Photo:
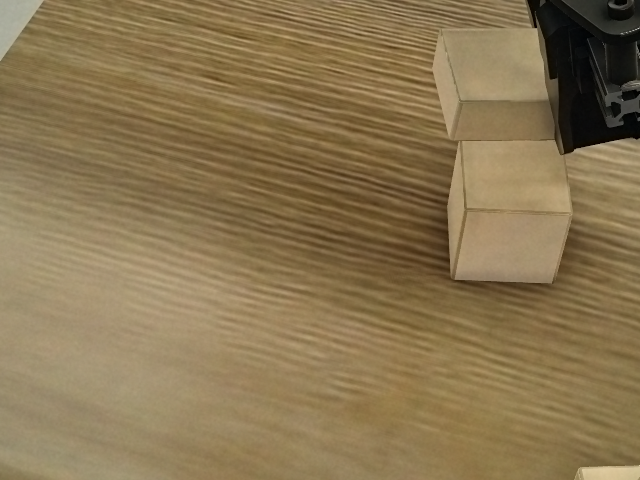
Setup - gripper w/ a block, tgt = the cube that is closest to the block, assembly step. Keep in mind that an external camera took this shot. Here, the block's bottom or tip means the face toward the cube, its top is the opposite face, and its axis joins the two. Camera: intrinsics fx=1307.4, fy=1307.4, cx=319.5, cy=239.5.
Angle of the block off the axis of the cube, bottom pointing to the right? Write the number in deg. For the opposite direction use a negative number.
-3

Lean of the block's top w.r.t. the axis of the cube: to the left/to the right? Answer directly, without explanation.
Right

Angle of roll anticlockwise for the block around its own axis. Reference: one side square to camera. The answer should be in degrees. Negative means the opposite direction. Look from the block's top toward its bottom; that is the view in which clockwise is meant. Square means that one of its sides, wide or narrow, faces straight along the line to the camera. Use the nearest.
+24

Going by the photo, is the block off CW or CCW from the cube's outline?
It's off 7° CCW.

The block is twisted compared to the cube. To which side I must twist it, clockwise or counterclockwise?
Clockwise

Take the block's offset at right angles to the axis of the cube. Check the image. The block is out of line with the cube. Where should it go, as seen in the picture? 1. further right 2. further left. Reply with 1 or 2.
2

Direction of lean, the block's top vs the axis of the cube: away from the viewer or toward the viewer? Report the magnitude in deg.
Away, 1°

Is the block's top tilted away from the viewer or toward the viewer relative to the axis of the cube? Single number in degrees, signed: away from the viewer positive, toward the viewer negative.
+1

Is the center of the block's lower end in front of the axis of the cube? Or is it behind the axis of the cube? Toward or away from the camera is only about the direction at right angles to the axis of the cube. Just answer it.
Behind

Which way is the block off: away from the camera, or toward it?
away
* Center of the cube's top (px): [515, 173]
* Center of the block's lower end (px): [551, 102]
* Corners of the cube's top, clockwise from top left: [457, 134], [564, 139], [575, 214], [463, 210]
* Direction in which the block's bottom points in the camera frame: [-0.09, 0.66, 0.75]
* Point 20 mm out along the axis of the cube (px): [526, 122]
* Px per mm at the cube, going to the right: 3.6
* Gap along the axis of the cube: 26.5 mm
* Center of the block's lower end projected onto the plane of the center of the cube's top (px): [535, 172]
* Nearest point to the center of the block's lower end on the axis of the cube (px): [530, 104]
